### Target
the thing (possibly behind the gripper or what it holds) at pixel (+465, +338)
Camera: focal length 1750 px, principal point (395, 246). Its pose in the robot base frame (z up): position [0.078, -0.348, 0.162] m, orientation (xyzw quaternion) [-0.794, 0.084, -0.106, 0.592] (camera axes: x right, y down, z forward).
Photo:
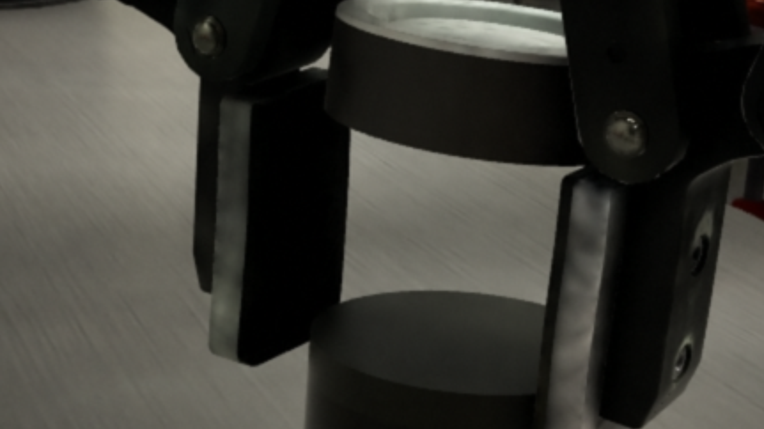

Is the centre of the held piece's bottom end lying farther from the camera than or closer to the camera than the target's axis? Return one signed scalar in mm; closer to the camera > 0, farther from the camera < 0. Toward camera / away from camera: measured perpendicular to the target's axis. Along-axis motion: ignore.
-4.5
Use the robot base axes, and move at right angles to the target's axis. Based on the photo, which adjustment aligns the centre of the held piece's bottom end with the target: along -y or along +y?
-y
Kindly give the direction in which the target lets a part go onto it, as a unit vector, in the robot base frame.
[0.00, 0.00, -1.00]
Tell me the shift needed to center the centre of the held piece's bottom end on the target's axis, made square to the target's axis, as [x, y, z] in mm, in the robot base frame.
[-1.2, -4.4, 0.0]
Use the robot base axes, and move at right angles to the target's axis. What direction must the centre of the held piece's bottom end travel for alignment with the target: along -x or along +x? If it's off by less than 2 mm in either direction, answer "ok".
ok
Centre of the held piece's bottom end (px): (481, 124)
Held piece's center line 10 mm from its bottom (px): (492, 47)
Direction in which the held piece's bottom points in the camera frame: [-0.12, 0.95, 0.28]
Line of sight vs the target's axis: 71°
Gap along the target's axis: 27.2 mm
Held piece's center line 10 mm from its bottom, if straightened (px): (488, 46)
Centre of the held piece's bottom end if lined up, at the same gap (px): (483, 132)
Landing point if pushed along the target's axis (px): (464, 326)
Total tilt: 3°
